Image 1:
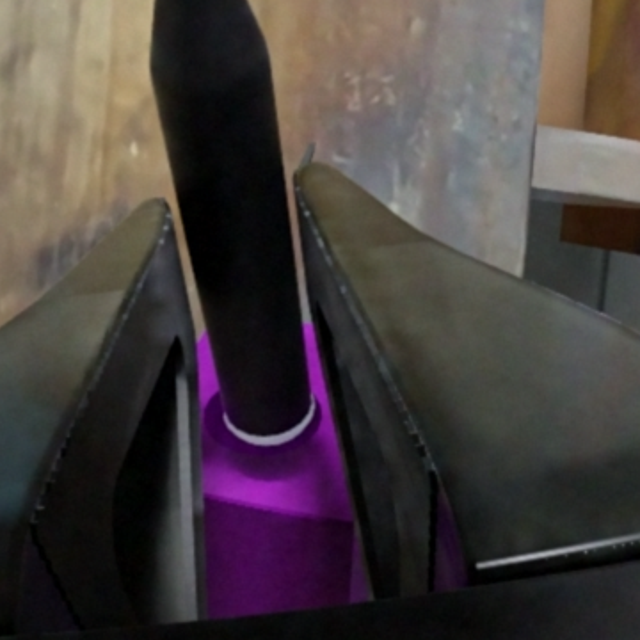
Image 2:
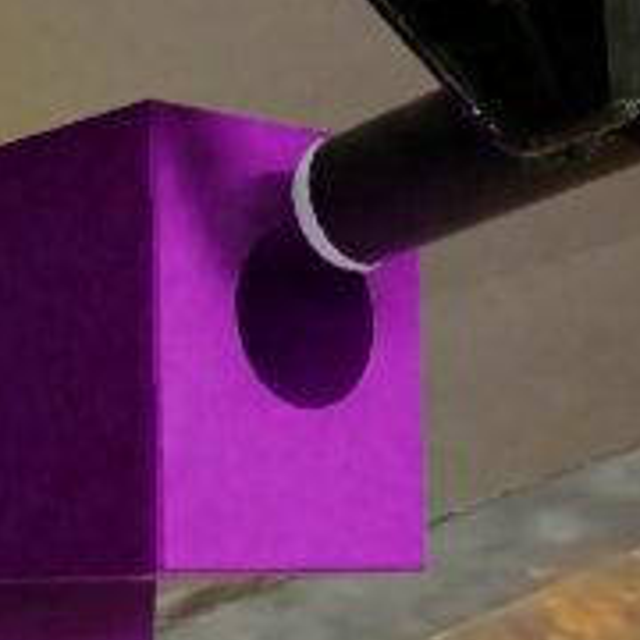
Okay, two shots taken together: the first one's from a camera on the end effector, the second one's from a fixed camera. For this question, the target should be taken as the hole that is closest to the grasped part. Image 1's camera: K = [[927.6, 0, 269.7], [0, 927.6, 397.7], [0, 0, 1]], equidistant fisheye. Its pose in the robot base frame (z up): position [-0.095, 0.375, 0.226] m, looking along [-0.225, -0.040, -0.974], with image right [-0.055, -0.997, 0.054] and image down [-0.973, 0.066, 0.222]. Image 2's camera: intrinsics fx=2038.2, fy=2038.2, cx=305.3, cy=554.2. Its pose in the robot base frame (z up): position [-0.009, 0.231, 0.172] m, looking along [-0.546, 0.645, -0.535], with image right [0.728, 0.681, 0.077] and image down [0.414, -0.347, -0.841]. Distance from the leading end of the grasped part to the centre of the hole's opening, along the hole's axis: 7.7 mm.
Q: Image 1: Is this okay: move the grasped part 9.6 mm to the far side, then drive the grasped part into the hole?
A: No. Swing the grasped part's back end 5 deg right and 7 deg to the far side, pivoting on its leading end. Then make that move, and guide it straight in.
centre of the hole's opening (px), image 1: (262,413)
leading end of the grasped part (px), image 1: (270,418)
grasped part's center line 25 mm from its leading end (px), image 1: (248,290)
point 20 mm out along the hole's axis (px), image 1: (258,311)
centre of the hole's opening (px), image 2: (306,315)
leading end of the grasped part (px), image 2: (328,211)
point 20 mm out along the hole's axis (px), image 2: (453,290)
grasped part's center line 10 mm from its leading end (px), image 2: (405,179)
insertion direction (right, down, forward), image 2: [-0.68, 0.03, 0.73]
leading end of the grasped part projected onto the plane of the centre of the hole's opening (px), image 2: (275,223)
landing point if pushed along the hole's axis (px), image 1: (271,456)
